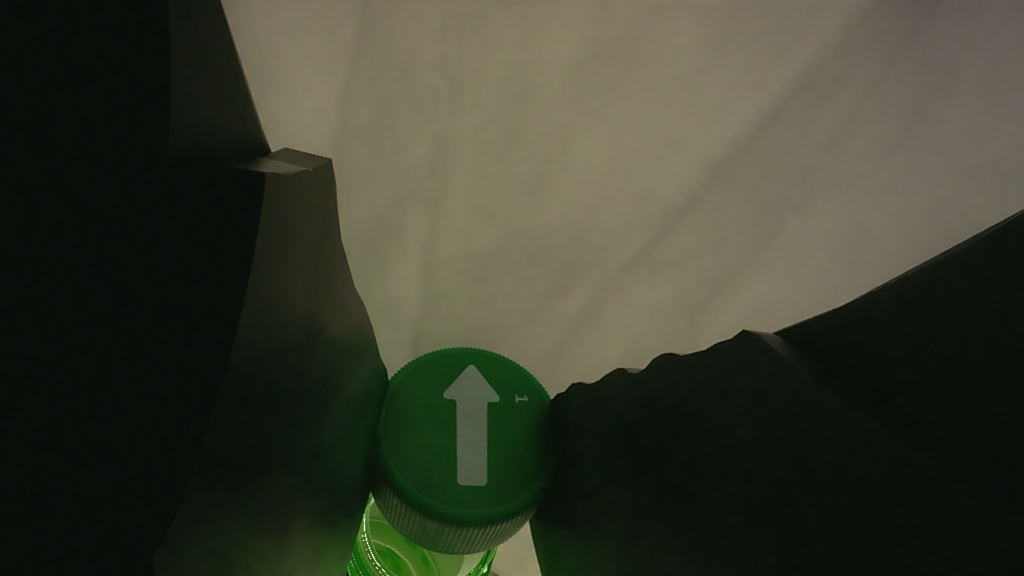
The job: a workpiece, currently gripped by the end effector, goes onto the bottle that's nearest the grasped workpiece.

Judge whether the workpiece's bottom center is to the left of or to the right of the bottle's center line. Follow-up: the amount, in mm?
1.5 mm right
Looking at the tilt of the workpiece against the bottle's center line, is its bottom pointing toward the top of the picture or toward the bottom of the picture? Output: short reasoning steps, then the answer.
Bottom at (459,458)
10 mm back along its center line: (469,429)
If it were straight, that would be at (476,433)
The difference has a component of 2.9 px toward the top of the picture
At about 6.1 px/mm, that's 2.9 / 6.1 = 0.5 mm
Its back end leans asin(0.5 / 10) = 3° that way, so its bottom points toward the bottom of the picture
Answer: down
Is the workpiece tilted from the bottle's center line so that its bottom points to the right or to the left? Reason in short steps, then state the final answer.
Bottom at (459,458)
10 mm back along its center line: (469,429)
If it were straight, that would be at (476,433)
The difference has a component of 7.9 px to the left
At about 6.28 px/mm, that's 7.9 / 6.28 = 1.3 mm
Its back end leans asin(1.3 / 10) = 7° that way, so its bottom points to the right
Answer: right
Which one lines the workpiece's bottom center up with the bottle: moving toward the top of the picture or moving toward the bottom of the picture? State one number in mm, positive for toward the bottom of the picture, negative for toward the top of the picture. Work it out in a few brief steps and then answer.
Bottom at (459,458), bottle at (434,513)
Gap along the axis ≈ 9.0 mm
Pushed straight on, it lands at (445,477)
Its miss has a component of 37.0 px toward the top of the picture
Scale that way ≈ 5.85 px/mm
Offset = 37.0 / 5.85 = 6.3 mm
Answer: 6.3
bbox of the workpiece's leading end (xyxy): [366, 382, 544, 555]
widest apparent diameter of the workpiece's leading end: 178 px
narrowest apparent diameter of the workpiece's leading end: 171 px
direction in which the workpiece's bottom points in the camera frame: [-0.23, 0.69, 0.68]
